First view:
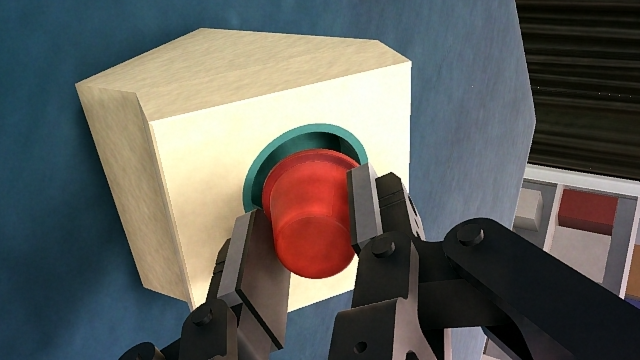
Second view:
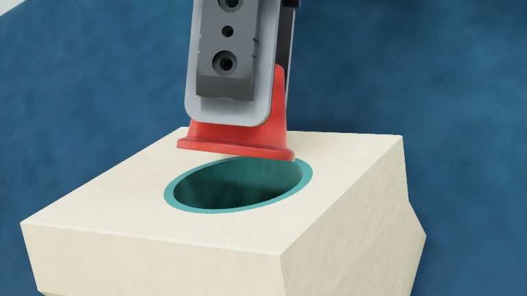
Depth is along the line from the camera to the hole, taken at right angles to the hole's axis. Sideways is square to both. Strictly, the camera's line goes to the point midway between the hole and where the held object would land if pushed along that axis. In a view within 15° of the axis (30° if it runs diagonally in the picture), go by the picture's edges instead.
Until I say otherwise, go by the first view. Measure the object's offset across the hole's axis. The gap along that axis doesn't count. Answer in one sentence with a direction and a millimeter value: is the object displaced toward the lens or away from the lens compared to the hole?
It is displaced 0.6 mm toward the lens.
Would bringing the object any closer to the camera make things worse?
Yes
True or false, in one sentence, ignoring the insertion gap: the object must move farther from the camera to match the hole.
True, it must move farther from the camera.
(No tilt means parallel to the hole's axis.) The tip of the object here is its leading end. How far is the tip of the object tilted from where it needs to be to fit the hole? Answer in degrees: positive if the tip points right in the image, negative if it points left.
+20°
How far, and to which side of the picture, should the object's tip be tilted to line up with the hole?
20° to the left
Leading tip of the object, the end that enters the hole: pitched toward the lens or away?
Away
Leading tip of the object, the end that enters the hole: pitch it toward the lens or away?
Toward the lens
